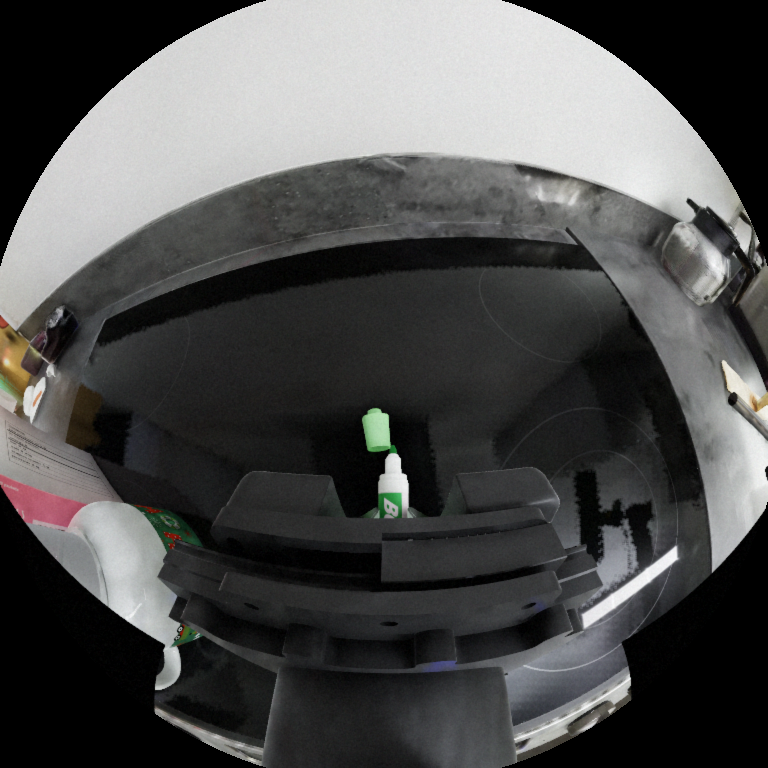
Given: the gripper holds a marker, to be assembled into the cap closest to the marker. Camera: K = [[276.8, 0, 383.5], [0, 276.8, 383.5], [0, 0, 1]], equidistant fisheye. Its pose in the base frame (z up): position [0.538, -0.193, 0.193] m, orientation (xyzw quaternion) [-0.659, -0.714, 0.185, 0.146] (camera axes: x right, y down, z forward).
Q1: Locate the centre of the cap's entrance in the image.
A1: (379, 448)
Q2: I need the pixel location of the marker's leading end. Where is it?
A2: (392, 445)
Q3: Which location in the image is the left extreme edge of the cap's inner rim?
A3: (368, 450)
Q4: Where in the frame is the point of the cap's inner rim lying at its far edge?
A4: (379, 451)
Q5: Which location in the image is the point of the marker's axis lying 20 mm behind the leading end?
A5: (393, 477)
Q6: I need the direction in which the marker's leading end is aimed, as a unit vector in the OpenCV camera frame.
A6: [0.00, -0.87, 0.49]
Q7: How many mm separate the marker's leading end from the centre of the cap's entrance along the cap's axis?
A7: 3 mm
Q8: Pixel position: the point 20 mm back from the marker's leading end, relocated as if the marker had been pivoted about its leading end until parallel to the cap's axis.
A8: (397, 476)
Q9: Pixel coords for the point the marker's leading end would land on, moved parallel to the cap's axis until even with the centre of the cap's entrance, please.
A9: (392, 440)
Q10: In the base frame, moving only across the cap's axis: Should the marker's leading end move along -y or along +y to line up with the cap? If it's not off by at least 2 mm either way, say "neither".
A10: -y
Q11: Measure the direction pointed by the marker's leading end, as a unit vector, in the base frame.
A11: [-1.00, -0.09, -0.03]
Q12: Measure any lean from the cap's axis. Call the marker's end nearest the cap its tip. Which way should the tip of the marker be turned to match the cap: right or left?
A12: Left
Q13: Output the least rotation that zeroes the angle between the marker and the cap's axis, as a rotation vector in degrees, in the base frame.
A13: [0, 2, 7]
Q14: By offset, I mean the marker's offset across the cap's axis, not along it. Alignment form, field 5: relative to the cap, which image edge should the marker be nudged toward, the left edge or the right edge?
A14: Left edge
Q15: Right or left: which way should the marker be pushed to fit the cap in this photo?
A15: It should be pushed to the left.
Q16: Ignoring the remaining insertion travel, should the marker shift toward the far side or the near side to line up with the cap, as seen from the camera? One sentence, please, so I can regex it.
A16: It should shift toward the far side.
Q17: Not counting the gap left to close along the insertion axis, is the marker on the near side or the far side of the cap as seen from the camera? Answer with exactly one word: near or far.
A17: near
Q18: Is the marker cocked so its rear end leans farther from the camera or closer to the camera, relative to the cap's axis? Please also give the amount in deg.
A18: 2 degrees closer
